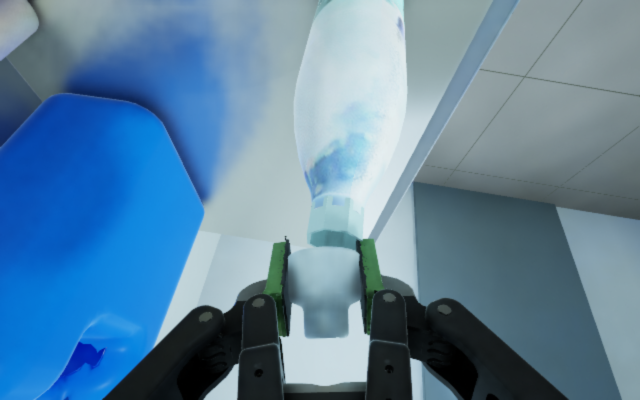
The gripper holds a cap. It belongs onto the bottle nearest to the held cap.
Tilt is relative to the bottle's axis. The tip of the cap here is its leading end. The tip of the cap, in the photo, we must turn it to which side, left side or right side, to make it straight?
right
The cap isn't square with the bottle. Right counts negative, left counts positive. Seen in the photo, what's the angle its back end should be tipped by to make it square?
9°
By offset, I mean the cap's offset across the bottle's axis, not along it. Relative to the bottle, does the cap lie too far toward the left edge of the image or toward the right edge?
It lies too far toward the left edge.
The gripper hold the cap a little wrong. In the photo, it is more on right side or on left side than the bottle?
Left side
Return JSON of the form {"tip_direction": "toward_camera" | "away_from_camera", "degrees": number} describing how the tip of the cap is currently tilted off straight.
{"tip_direction": "toward_camera", "degrees": 8}
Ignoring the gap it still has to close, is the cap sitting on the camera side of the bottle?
Yes
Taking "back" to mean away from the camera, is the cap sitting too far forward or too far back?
too far forward
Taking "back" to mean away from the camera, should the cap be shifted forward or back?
back
